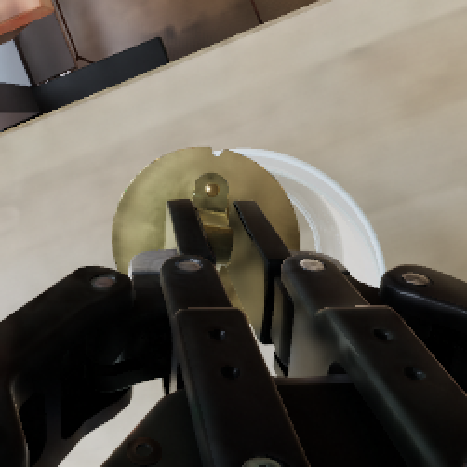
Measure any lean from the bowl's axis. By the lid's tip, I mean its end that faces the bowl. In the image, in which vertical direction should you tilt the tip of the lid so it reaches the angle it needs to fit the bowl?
Up
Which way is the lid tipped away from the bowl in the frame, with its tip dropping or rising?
dropping
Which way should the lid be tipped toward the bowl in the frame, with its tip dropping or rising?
rising
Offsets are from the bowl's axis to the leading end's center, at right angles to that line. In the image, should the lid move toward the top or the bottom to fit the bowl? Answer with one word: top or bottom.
bottom
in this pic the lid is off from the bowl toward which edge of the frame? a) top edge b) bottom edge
a
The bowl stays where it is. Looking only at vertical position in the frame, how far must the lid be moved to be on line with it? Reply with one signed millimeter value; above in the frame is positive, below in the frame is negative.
-20 mm
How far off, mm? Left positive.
13 mm
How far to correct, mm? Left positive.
-13 mm
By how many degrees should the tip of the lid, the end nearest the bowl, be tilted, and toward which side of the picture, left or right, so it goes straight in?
8° to the right
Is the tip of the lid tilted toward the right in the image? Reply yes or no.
no
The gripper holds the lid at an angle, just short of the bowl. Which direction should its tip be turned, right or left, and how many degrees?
Right, 8 degrees
